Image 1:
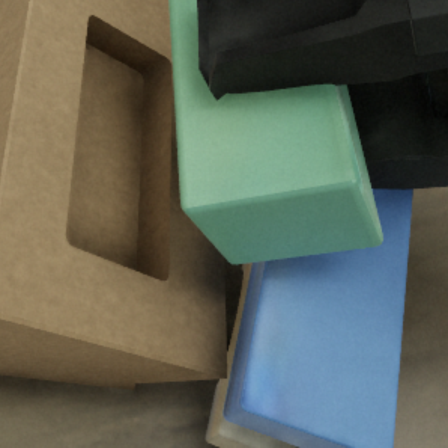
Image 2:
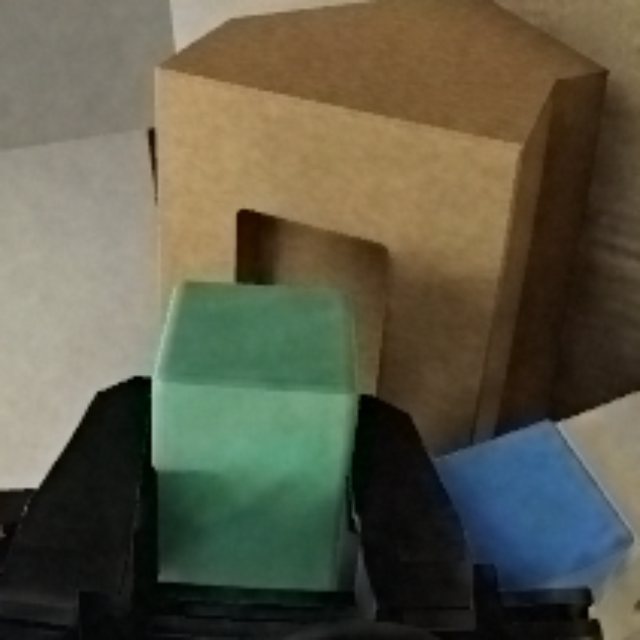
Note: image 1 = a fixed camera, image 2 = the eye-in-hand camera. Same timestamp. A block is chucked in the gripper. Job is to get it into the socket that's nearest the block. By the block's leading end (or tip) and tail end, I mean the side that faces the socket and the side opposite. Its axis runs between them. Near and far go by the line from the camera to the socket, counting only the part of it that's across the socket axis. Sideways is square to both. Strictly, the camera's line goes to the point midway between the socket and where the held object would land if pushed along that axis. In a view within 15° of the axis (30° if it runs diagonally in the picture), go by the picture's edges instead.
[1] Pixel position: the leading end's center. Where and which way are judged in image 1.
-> (195, 111)
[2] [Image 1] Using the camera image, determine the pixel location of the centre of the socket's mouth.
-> (126, 140)
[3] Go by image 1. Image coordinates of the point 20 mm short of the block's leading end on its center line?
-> (289, 89)
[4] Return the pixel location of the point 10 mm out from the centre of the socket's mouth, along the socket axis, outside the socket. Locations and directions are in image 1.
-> (156, 127)
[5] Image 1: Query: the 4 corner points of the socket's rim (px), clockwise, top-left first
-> (88, 11), (172, 61), (168, 282), (64, 246)
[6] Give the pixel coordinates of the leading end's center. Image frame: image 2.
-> (256, 422)
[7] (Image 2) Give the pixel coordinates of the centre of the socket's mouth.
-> (304, 355)
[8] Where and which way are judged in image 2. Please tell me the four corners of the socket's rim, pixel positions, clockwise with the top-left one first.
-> (235, 205), (392, 245), (365, 485), (232, 442)
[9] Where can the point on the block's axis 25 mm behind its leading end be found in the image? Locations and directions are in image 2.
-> (249, 516)
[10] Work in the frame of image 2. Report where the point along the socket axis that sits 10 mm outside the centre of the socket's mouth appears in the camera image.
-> (282, 385)
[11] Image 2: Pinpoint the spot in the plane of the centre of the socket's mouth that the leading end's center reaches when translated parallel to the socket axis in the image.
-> (304, 355)
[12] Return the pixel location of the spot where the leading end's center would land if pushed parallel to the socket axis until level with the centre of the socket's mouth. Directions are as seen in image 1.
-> (126, 140)
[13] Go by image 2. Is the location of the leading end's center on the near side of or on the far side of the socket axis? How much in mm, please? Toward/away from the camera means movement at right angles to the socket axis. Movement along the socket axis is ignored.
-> Near side, 0.1 mm
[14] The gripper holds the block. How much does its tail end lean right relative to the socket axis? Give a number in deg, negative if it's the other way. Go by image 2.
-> 18
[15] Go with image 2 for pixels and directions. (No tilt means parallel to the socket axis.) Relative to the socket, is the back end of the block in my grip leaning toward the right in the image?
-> Yes
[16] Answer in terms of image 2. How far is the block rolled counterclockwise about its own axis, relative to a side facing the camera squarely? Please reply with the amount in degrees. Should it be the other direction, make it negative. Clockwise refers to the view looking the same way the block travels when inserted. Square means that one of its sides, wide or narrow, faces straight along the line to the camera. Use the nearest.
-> 1
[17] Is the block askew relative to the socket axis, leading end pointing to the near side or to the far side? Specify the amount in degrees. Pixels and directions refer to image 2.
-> Far side, 14 degrees
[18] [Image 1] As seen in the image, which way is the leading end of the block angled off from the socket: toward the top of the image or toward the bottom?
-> top
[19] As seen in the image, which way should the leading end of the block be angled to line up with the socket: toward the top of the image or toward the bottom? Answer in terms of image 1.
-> bottom
